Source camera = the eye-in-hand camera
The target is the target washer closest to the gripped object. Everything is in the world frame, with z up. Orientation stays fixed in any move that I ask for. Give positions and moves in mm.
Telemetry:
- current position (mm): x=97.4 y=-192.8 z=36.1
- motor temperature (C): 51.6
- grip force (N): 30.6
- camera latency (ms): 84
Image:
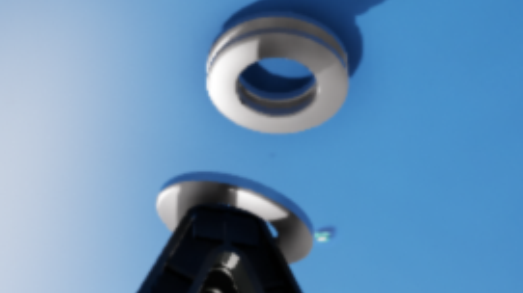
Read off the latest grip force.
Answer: 30.6 N
